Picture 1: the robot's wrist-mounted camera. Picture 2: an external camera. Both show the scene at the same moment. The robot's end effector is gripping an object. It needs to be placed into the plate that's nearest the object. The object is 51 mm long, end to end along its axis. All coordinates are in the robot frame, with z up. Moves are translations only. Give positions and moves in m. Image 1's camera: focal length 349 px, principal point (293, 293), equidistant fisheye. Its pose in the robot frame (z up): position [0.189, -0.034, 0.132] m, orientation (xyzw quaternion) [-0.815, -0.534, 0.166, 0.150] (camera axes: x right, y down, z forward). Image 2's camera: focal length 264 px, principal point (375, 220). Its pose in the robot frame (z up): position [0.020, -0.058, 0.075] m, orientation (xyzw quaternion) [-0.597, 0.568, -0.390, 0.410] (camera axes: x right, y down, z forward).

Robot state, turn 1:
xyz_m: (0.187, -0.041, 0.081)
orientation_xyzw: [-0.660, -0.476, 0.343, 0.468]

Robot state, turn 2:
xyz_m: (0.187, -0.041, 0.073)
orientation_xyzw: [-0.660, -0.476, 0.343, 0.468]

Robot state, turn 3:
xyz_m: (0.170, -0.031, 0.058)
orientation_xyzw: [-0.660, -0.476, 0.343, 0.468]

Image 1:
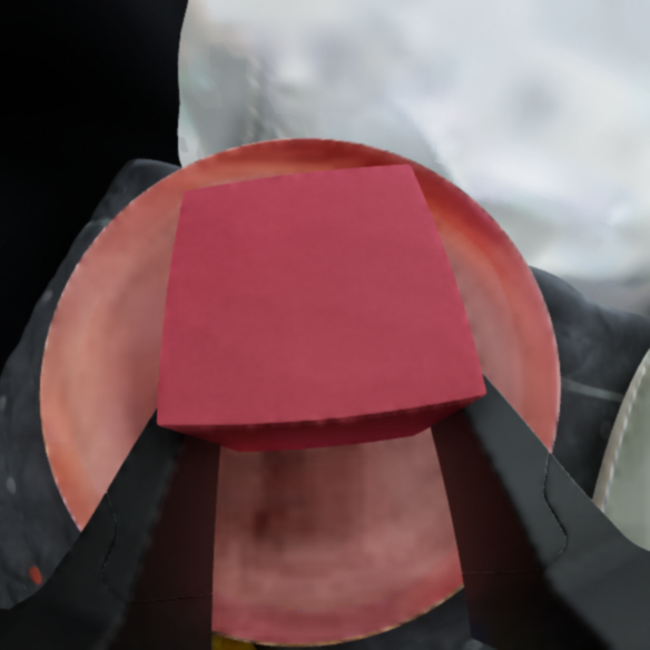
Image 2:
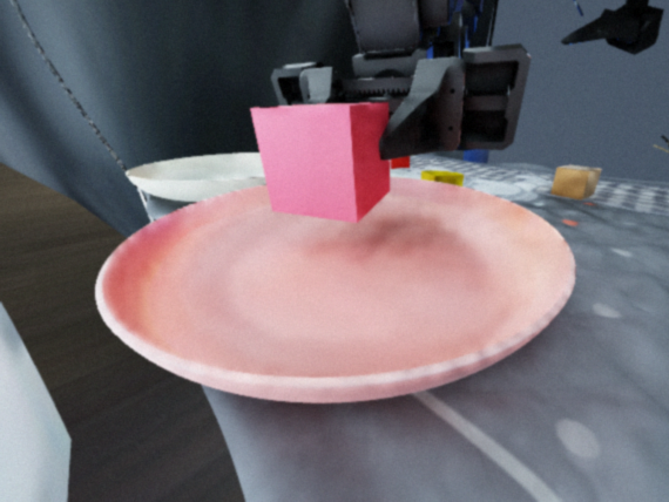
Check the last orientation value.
[-0.660, -0.476, 0.343, 0.468]

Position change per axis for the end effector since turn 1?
(-0.017, 0.010, -0.023)
